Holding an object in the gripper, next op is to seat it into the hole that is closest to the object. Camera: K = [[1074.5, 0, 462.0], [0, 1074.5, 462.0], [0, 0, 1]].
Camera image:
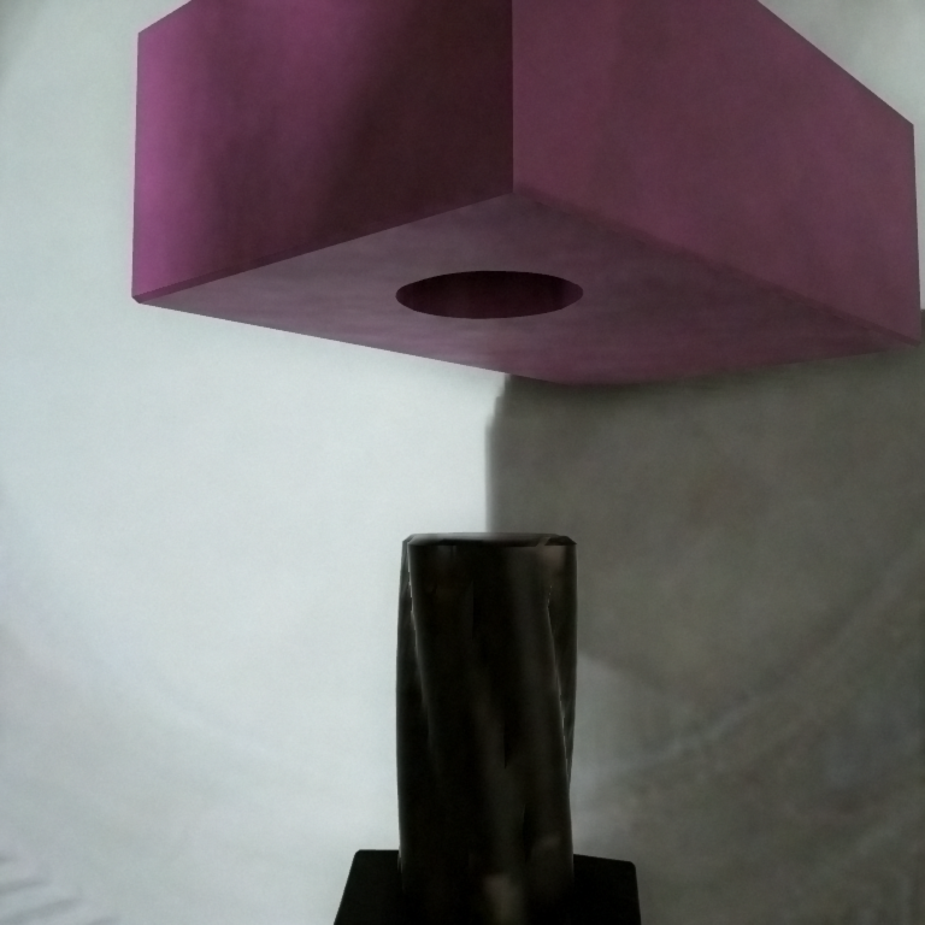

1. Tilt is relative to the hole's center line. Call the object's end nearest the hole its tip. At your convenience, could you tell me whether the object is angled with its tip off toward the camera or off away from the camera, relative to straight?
Toward
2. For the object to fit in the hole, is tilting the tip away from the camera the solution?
Yes
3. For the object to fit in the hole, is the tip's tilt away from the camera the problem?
No
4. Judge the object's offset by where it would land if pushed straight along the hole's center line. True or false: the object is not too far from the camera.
True
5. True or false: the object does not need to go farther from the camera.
False
